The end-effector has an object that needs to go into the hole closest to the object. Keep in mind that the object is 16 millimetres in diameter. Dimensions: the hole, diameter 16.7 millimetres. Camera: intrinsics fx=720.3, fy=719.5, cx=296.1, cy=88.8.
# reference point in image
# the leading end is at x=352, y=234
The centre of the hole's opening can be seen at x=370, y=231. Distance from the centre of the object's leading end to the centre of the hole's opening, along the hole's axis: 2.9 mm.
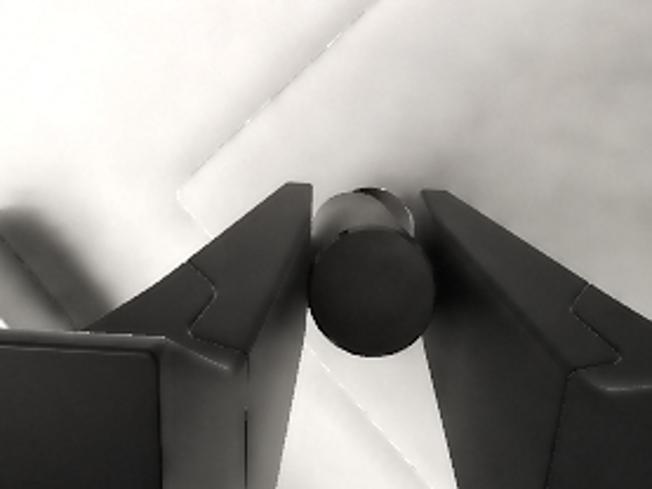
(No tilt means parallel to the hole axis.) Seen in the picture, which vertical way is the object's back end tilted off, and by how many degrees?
Down, 2°
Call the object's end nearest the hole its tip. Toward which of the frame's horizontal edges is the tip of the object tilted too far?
Toward the top edge
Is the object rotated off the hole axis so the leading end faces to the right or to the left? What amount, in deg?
Left, 4°
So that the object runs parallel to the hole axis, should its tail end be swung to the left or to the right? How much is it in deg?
Left, 4°
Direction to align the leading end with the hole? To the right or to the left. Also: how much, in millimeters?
Right, 3 mm
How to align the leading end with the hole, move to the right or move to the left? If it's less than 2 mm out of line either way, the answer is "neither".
Right
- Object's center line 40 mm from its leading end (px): x=366, y=276
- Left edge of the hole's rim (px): x=326, y=230
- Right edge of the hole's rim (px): x=414, y=231
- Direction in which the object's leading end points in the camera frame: [0.03, 0.06, 1.00]
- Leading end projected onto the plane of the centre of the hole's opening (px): x=352, y=232
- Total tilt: 5°
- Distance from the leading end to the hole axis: 3 mm
